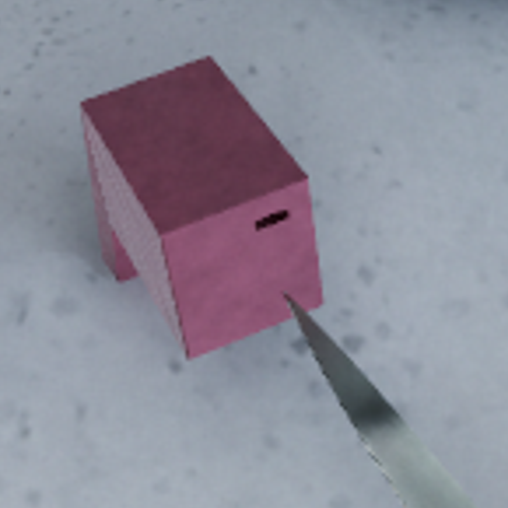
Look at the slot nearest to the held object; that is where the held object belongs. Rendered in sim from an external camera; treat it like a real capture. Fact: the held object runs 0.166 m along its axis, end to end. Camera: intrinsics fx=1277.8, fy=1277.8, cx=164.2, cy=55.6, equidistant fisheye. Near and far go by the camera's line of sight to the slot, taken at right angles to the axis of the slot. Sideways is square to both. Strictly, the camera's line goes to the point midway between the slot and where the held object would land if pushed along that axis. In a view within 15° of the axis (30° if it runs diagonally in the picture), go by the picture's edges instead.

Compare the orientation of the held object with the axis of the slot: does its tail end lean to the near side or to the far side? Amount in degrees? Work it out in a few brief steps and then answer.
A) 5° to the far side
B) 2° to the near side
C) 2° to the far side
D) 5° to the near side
Leading end at [282, 290]
30 mm back along its center line: [380, 426]
If it were straight, that would be at [384, 437]
The difference has a component of 11.0 px to the near side
At about 4.59 px/mm, that's 11.0 / 4.59 = 2.4 mm
Its tail end leans asin(2.4 / 30) = 5° that way, so its leading end points to the far side
Answer: D

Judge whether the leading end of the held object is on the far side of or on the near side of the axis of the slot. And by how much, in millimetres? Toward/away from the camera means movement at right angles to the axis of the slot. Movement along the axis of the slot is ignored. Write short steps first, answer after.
Leading end at [282, 290], slot at [271, 219]
Gap along the axis ≈ 7.1 mm
Pushed straight in, it lands at [261, 260]
Its miss has a component of 27.6 px to the far side
Scale that way ≈ 4.97 px/mm
Offset = 27.6 / 4.97 = 5.6 mm
Answer: 5.6 mm to the far side

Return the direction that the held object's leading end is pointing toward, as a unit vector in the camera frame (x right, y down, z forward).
[-0.32, -0.41, 0.85]

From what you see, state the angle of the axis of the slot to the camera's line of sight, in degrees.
45
